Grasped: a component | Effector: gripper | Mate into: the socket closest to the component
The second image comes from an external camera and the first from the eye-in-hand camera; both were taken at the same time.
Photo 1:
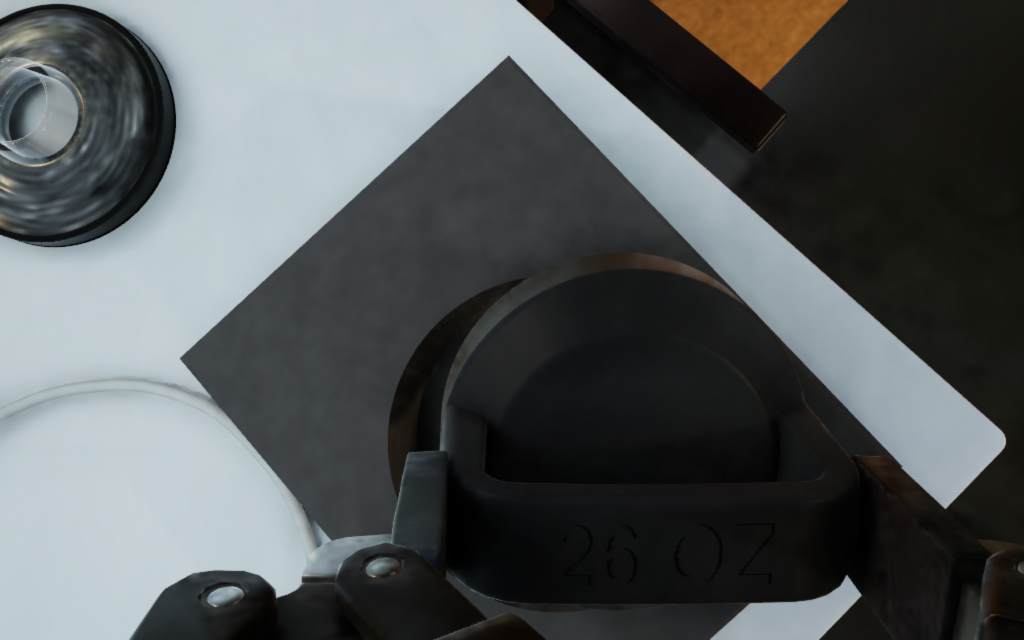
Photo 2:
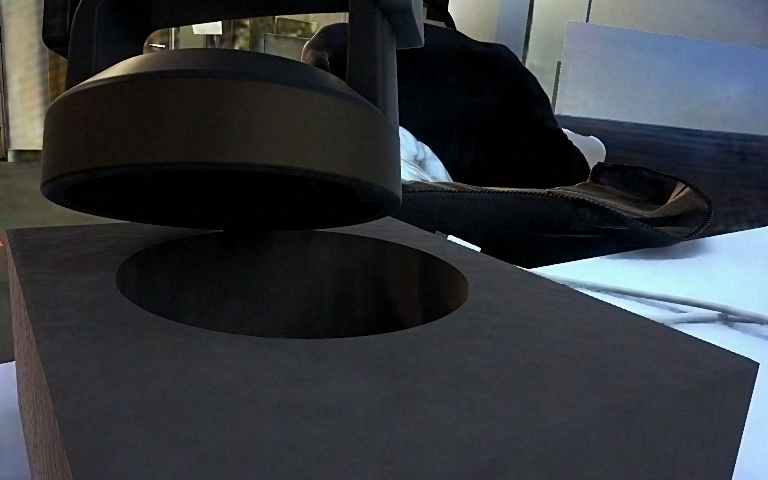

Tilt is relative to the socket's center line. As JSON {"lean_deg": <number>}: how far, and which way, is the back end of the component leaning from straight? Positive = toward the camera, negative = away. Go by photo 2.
{"lean_deg": -22}
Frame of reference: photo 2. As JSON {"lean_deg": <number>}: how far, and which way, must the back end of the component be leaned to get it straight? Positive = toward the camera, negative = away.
{"lean_deg": 22}
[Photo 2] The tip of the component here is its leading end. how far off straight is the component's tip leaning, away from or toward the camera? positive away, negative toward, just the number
-22°
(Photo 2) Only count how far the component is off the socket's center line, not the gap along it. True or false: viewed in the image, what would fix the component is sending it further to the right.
True
